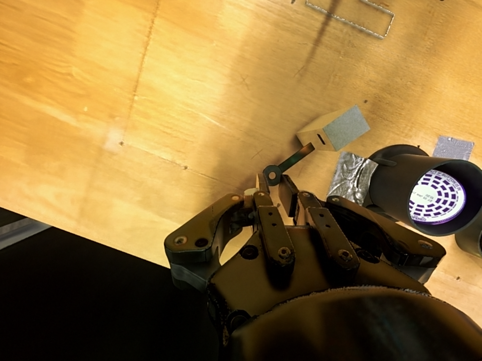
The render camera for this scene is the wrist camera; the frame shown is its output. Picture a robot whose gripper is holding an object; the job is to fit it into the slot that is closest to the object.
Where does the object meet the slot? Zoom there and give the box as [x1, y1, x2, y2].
[240, 90, 340, 190]
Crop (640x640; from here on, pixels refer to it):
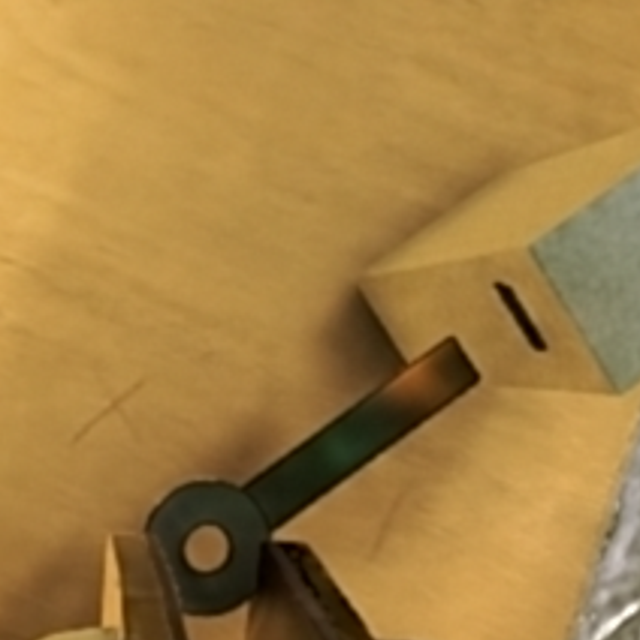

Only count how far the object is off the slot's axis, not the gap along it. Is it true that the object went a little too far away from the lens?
No

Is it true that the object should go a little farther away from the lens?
Yes

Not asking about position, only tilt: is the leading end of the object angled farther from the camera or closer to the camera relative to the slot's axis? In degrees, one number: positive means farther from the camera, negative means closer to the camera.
2

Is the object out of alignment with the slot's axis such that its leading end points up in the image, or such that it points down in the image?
Up

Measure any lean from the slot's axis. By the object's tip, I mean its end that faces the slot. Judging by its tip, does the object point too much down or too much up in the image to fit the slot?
up

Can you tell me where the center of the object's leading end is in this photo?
(468, 356)

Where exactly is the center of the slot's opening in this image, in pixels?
(520, 316)

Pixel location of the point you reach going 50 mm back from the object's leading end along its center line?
(181, 569)

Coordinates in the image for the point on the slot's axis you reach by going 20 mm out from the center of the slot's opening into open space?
(405, 396)

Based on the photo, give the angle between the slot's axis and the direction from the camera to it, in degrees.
71 deg

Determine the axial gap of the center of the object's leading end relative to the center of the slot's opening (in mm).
12 mm

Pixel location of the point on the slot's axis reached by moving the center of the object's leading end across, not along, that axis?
(450, 365)

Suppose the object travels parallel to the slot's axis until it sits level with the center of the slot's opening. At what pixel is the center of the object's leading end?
(543, 304)

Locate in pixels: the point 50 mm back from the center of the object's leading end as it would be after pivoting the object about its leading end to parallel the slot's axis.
(173, 560)
